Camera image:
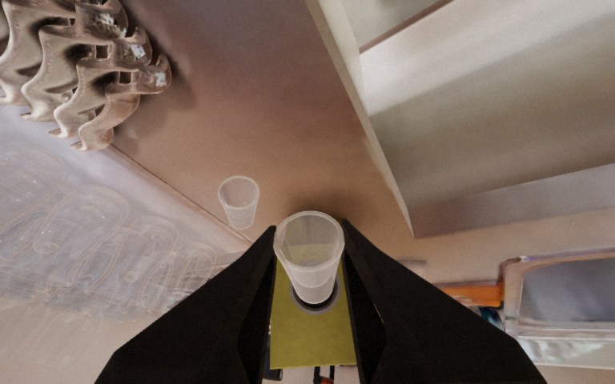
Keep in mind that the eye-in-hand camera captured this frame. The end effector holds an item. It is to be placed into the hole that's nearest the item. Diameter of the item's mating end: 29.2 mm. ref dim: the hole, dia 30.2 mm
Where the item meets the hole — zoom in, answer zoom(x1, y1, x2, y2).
zoom(240, 210, 410, 380)
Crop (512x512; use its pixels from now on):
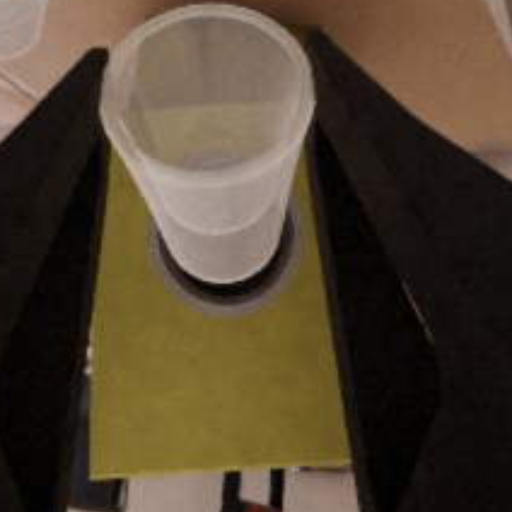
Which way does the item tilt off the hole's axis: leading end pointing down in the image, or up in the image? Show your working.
Leading end at (222, 223)
50 mm back along its center line: (206, 85)
If it were straight, that would be at (218, 207)
The difference has a component of 125.8 px up in the image
At about 6.88 px/mm, that's 125.8 / 6.88 = 18.3 mm
Its tail end leans asin(18.3 / 50) = 21° that way, so its leading end points down in the image
Answer: down
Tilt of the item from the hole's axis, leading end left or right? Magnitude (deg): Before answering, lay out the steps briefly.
Leading end at (222, 223)
50 mm back along its center line: (206, 85)
If it were straight, that would be at (218, 207)
The difference has a component of 11.6 px left
At about 6.7 px/mm, that's 11.6 / 6.7 = 1.7 mm
Its tail end leans asin(1.7 / 50) = 2° that way, so its leading end points right
Answer: 2° right
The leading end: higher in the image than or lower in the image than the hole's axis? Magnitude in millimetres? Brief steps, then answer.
Leading end at (222, 223), hole at (225, 228)
Gap along the axis ≈ 9.9 mm
Pushed straight in, it lands at (223, 225)
Its miss has a component of 3.1 px up in the image
Scale that way ≈ 4.86 px/mm
Offset = 3.1 / 4.86 = 0.6 mm
Answer: 0.6 mm higher
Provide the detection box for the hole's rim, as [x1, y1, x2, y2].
[157, 158, 293, 304]
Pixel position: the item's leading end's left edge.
(164, 224)
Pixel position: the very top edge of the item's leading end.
(222, 169)
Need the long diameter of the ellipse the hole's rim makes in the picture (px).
148
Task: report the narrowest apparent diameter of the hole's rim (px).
136
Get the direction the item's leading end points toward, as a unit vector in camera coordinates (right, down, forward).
[0.07, 0.72, 0.69]
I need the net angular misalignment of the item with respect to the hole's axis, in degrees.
22
